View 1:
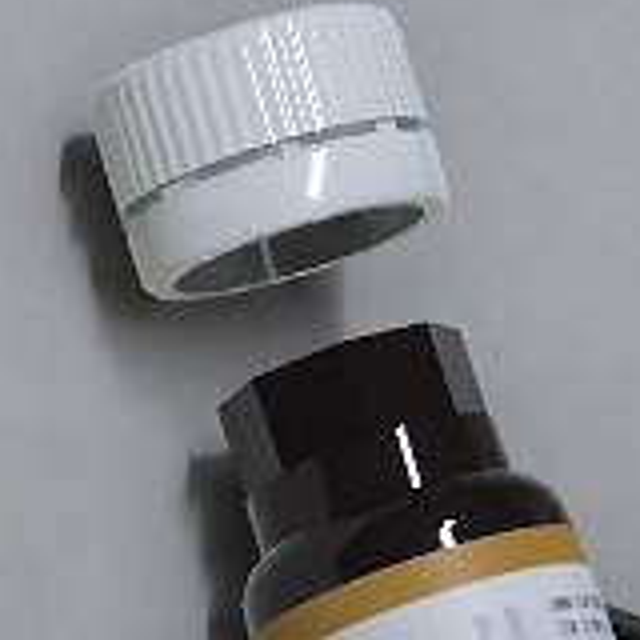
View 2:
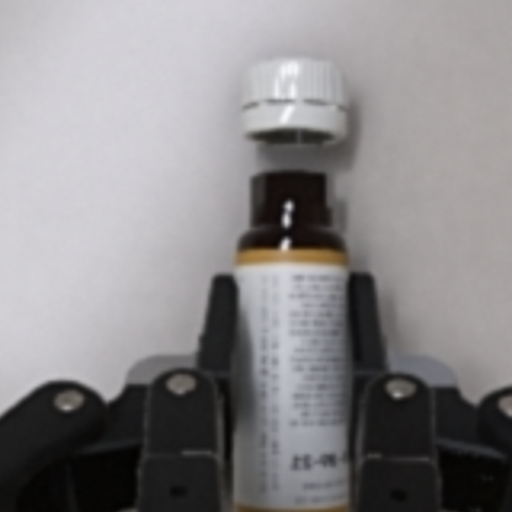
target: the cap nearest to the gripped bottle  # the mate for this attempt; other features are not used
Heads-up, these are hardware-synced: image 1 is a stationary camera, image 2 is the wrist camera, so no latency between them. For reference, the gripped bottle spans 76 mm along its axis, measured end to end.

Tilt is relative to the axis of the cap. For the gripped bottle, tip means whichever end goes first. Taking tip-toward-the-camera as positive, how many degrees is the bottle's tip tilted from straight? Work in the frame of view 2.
-2 degrees

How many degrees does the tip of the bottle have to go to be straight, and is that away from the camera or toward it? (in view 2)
2°, toward the camera

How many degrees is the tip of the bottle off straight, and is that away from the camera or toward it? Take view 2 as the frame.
2°, away from the camera
